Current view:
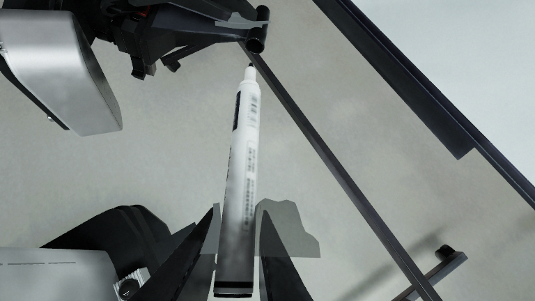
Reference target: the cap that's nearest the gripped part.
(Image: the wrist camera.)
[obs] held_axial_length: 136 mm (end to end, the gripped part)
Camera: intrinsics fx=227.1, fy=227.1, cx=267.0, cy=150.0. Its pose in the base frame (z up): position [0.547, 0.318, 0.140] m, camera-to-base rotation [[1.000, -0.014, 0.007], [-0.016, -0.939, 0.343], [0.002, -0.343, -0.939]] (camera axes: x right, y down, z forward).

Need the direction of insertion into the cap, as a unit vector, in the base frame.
[0.17, 0.98, -0.06]
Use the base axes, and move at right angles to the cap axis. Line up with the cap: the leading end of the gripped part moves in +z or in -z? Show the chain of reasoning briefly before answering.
Move right ≈ -0.5 mm, along [0.96, -0.18, -0.23]
Move away from the camera ≈ -1.8 mm, along [-0.23, -0.02, -0.97]
z: -0.5 × -0.23 + -1.8 × -0.97 = 1.9 mm
Answer: +z
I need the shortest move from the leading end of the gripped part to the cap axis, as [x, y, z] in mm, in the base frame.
[-0.1, 0.1, 1.9]
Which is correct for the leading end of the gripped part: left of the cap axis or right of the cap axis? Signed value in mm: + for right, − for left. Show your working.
Leading end at (251, 63), cap at (254, 46)
Gap along the axis ≈ 13.6 mm
Pushed straight in, it lands at (254, 48)
Its miss has a component of 0.7 px right
Scale that way ≈ 1.43 px/mm
Offset = 0.7 / 1.43 = 0.5 mm
Answer: 0.5
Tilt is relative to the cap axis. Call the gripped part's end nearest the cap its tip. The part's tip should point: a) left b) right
b
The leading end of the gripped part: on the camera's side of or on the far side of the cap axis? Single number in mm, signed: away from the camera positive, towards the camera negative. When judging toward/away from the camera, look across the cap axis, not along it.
1.8
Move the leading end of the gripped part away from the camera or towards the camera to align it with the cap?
Towards
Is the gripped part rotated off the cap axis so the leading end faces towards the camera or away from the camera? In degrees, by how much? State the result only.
8° away
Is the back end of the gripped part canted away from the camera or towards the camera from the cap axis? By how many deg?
8° towards
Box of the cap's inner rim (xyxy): [246, 39, 262, 53]
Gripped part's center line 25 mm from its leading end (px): (249, 89)
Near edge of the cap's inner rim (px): (255, 39)
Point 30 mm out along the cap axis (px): (246, 79)
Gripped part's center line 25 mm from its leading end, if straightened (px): (244, 92)
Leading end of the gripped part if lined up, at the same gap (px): (250, 60)
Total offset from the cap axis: 1.9 mm
